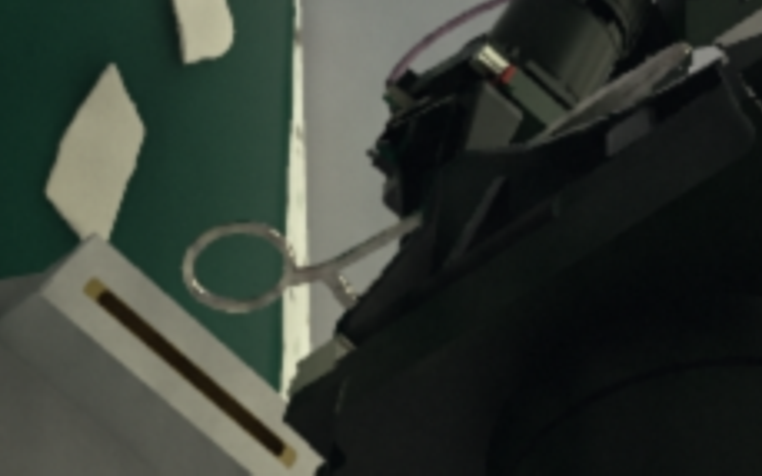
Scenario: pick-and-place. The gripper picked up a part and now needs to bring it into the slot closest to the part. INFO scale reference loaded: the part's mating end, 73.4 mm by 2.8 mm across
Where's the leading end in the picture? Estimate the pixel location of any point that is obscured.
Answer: (258, 360)
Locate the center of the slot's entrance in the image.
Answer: (194, 375)
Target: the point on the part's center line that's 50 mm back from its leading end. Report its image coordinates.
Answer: (407, 250)
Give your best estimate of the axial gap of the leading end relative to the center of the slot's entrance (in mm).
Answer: 43.6 mm
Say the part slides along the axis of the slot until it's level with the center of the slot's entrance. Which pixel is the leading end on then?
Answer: (178, 398)
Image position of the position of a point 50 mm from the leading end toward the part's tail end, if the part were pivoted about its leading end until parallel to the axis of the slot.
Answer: (371, 305)
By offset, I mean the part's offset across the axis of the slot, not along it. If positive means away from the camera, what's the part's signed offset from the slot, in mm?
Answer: -6.1 mm
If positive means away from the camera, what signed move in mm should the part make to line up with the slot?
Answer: +6.1 mm
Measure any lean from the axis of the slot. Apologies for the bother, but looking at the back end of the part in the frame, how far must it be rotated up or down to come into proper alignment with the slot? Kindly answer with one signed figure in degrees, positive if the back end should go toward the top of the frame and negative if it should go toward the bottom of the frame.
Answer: -9°
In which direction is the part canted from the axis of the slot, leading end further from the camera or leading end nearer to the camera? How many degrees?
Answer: nearer, 26 deg
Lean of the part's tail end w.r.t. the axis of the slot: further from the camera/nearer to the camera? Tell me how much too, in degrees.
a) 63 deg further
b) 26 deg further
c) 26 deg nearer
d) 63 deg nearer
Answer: b
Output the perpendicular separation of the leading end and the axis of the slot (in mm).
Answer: 7.2 mm
